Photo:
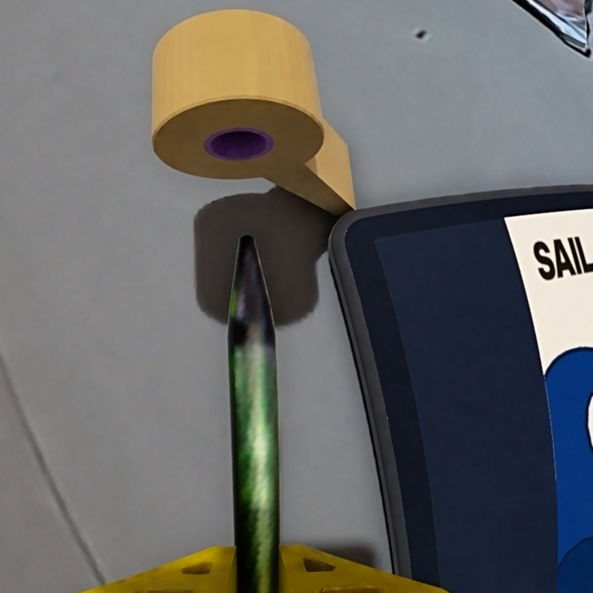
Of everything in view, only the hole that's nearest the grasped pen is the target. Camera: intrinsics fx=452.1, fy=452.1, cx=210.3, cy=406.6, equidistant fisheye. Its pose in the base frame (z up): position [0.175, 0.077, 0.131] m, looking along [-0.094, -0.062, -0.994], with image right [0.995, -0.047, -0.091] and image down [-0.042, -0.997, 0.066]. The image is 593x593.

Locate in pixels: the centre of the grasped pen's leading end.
(246, 233)
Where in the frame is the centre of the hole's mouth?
(238, 145)
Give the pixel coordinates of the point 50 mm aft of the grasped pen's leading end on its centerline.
(256, 483)
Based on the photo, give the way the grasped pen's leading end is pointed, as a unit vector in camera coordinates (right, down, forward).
[-0.04, -1.00, -0.06]
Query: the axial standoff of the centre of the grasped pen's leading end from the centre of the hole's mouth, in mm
19.0 mm
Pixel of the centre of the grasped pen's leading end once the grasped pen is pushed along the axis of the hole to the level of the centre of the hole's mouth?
(241, 152)
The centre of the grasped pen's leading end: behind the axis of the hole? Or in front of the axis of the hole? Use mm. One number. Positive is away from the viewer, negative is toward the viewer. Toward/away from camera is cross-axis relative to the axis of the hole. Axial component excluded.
3.1
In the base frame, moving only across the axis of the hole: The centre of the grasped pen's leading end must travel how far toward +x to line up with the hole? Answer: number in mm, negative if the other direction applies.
-0.4
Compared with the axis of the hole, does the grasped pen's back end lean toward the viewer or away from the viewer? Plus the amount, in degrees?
0°
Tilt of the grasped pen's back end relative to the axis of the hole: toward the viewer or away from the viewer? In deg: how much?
0°
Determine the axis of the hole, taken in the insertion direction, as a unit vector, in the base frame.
[0.01, 1.00, 0.00]
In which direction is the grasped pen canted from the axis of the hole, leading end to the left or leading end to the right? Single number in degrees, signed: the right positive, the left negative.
0
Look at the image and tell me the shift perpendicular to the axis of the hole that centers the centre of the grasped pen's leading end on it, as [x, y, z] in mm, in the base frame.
[-0.4, 0.0, 3.1]
